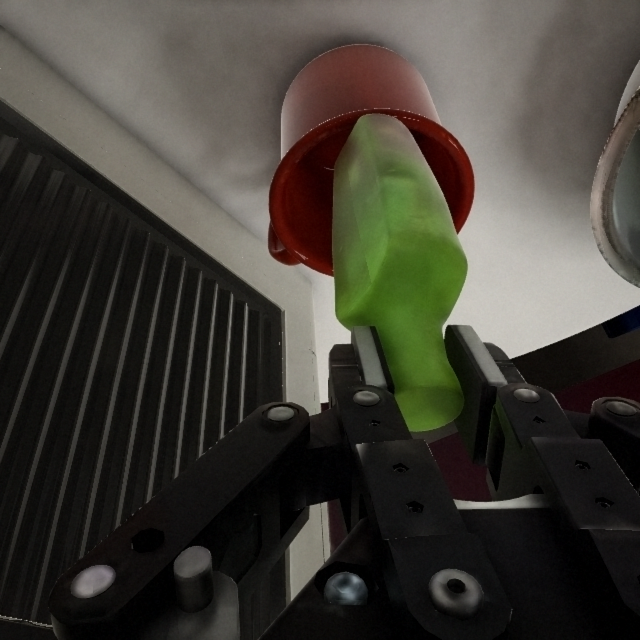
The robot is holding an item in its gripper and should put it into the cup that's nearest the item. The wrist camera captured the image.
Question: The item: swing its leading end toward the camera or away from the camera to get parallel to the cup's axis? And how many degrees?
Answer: Toward, 1°
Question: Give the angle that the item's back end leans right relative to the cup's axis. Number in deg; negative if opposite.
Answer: 0
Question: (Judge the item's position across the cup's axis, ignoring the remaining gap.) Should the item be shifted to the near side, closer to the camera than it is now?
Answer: No
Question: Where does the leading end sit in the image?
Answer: (371, 151)
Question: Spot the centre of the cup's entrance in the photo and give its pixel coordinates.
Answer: (371, 208)
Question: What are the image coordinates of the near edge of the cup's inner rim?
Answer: (354, 125)
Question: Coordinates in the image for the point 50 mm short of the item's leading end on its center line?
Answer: (387, 231)
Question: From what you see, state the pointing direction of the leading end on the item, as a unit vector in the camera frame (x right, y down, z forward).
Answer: [-0.05, -0.73, 0.68]
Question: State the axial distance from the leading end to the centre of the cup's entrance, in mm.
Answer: 9 mm
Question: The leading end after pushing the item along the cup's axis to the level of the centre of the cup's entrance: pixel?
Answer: (369, 138)
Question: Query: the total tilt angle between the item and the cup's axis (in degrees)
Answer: 1°
